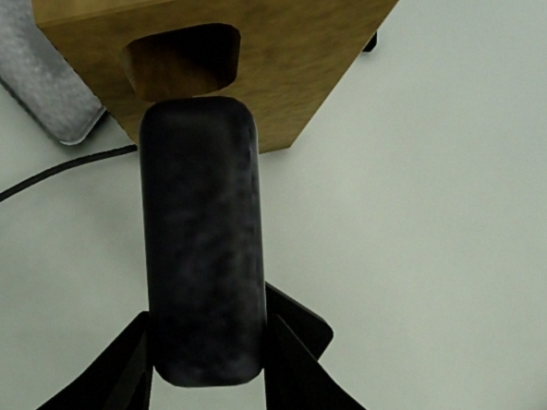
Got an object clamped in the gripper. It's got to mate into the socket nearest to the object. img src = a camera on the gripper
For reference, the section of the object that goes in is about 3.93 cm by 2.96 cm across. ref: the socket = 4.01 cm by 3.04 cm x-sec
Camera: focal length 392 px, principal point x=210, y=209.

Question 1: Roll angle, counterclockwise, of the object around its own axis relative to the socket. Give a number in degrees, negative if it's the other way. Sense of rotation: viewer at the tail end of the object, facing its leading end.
1
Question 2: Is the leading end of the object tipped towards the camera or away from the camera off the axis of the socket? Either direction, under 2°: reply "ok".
Towards
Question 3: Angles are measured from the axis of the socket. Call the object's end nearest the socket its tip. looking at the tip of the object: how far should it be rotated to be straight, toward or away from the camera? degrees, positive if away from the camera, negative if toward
+7°
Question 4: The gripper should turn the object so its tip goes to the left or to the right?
So the tip goes to the left.
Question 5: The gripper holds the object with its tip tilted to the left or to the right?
The tip is tilted to the right.
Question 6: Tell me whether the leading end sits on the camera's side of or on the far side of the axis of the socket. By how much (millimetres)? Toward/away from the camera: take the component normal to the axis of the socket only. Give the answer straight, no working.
1.8 mm to the far side
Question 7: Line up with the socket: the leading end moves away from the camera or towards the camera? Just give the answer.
Towards
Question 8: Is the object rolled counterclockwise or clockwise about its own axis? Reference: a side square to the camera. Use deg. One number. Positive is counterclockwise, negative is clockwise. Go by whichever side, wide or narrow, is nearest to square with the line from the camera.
2
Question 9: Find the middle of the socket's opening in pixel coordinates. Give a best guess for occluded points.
x=183, y=69
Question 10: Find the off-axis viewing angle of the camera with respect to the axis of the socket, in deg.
65
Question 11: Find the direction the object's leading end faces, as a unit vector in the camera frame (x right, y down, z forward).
[-0.05, -1.00, -0.04]
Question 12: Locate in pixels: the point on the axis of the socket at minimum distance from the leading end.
x=191, y=106
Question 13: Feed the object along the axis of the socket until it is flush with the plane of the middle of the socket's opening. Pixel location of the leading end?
x=190, y=71
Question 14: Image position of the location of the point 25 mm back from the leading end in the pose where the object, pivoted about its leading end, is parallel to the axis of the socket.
x=216, y=196
